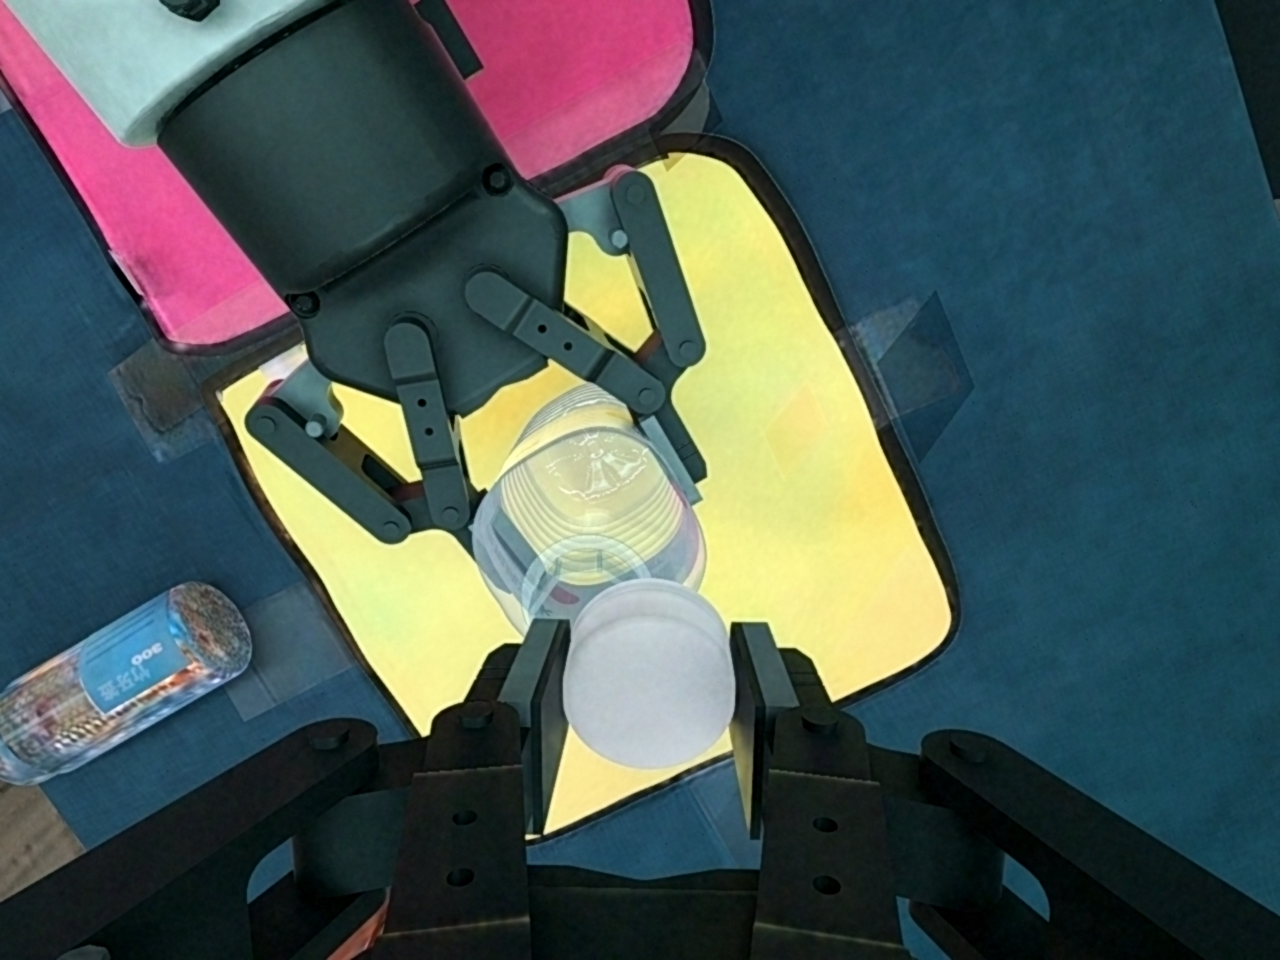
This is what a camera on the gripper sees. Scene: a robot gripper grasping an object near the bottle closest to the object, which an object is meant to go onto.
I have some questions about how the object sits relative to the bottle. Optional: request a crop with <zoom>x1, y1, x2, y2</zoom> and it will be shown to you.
<zoom>430, 390, 870, 830</zoom>
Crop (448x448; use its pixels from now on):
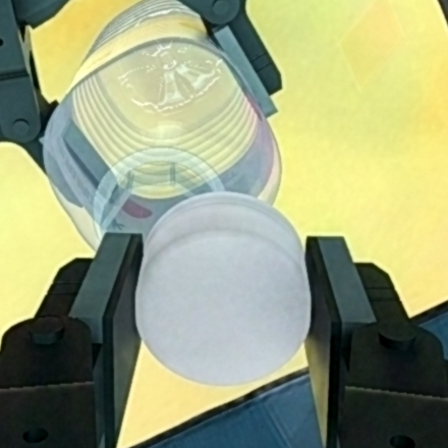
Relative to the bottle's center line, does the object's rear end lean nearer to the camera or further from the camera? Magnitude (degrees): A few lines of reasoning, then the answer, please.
If it were straight, the object would be seen about 24° from end-on
It's seen about 30° from end-on
Its rear end leans 30 - 24 = 6° further from the camera, so its leading end points nearer to the camera
=> 6 degrees further
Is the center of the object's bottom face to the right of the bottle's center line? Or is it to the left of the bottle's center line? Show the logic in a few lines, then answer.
Leading end at (223, 265), bottle at (161, 238)
Gap along the axis ≈ 16.2 mm
Pushed straight on, it lands at (219, 234)
Its miss has a component of 58.8 px to the right
Scale that way ≈ 4.66 px/mm
Offset = 58.8 / 4.66 = 12.6 mm
=> right
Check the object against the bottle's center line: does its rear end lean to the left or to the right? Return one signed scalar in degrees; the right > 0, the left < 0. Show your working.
Leading end at (223, 265)
10 mm back along its center line: (223, 293)
If it were straight, that would be at (226, 288)
The difference has a component of 3.6 px to the left
At about 5.43 px/mm, that's 3.6 / 5.43 = 0.7 mm
Its rear end leans asin(0.7 / 10) = 4° that way, so its leading end points to the right
=> -4
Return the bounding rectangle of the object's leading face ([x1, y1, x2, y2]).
[142, 191, 305, 335]
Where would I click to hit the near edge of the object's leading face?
(221, 191)
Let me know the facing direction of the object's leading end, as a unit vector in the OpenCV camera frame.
[0.02, -0.31, 0.95]
